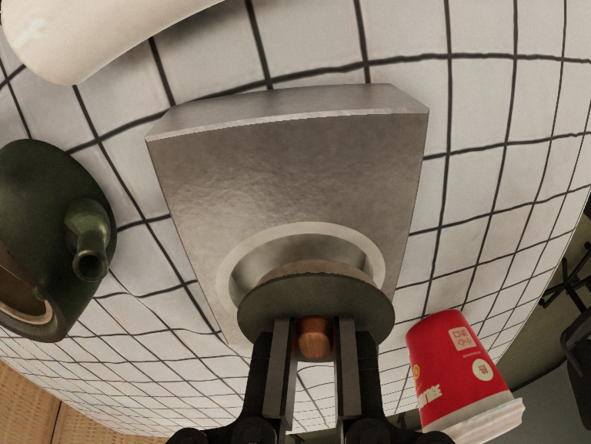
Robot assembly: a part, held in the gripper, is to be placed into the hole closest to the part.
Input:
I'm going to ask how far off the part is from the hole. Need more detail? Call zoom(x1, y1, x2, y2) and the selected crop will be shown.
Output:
zoom(170, 150, 430, 410)
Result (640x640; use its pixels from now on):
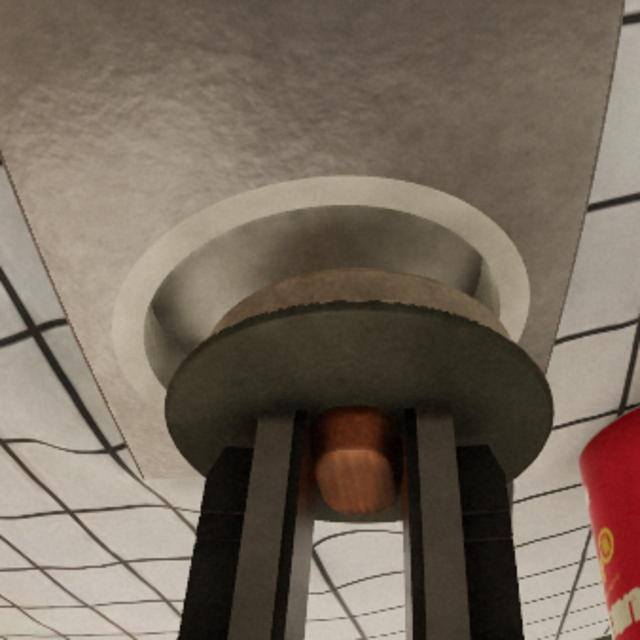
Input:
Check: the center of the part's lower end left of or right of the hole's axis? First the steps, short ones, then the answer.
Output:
Leading end at (359, 376), hole at (325, 343)
Gap along the axis ≈ 7.6 mm
Pushed straight in, it lands at (353, 341)
Its miss has a component of 28.8 px right
Scale that way ≈ 5.82 px/mm
Offset = 28.8 / 5.82 = 4.9 mm
Answer: Right
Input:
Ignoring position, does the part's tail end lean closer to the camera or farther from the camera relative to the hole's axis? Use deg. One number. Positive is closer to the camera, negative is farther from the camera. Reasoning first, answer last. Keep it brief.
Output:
If it were straight, the part would be seen about 54° from end-on
It's seen about 53° from end-on
Its tail end leans 54 - 53 = 1° closer to the camera, so its leading end points farther from the camera
Answer: 1
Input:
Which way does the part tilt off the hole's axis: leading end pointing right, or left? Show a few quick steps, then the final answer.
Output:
Leading end at (359, 376)
20 mm back along its center line: (357, 481)
If it were straight, that would be at (377, 481)
The difference has a component of 20.2 px left
At about 6.73 px/mm, that's 20.2 / 6.73 = 3.0 mm
Its tail end leans asin(3.0 / 20) = 9° that way, so its leading end points right
Answer: Right
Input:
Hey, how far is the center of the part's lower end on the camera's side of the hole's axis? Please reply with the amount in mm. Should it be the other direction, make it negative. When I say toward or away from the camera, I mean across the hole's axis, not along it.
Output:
-0.6
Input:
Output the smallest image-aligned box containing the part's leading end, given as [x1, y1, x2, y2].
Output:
[203, 264, 516, 456]
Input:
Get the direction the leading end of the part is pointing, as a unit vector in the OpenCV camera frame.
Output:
[0.06, -0.61, 0.79]
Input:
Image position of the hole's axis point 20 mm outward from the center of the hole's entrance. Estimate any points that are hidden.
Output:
(338, 441)
